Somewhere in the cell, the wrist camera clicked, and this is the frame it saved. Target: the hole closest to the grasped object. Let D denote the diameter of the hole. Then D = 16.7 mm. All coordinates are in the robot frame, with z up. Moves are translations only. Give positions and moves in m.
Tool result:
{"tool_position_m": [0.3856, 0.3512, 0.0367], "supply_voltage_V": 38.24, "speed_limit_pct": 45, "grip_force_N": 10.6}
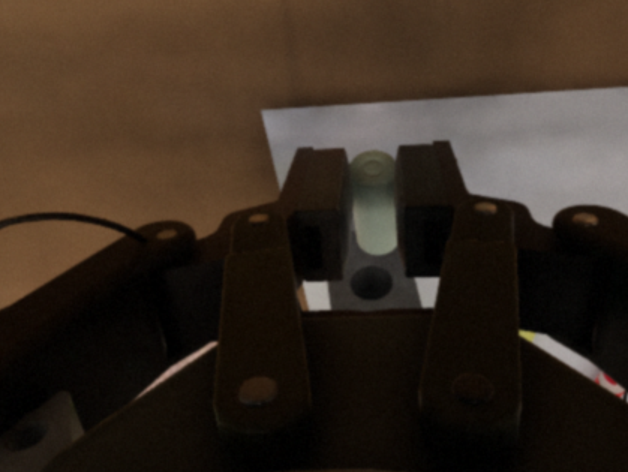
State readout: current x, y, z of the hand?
[0.3856, 0.3512, 0.0367]
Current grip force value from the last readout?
10.6 N
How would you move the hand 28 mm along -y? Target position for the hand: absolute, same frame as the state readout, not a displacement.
[0.3856, 0.3232, 0.0367]
